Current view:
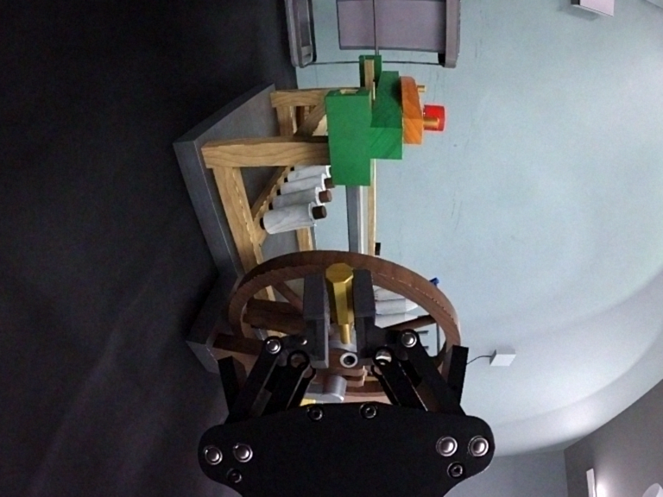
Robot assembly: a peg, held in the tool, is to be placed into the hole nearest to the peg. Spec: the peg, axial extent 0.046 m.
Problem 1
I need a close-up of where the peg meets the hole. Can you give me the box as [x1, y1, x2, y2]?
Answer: [290, 280, 390, 380]
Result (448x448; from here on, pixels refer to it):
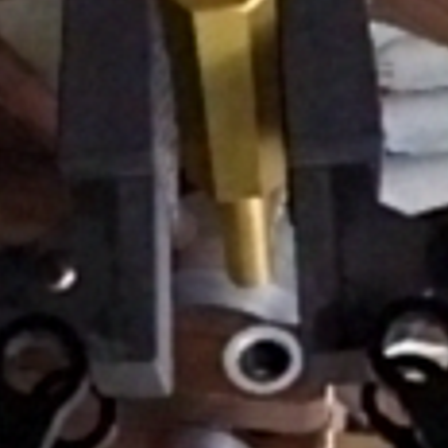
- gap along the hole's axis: 22.3 mm
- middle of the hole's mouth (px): (263, 359)
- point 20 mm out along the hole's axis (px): (252, 266)
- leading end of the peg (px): (250, 273)

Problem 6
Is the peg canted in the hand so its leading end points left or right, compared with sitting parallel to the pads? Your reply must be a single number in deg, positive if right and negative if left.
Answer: 0.0

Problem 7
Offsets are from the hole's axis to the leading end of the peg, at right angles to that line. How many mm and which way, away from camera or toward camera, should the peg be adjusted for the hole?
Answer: 2.4 mm away from the camera.
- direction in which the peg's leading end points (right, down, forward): [0.09, 0.75, 0.65]
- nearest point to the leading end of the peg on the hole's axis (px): (250, 254)
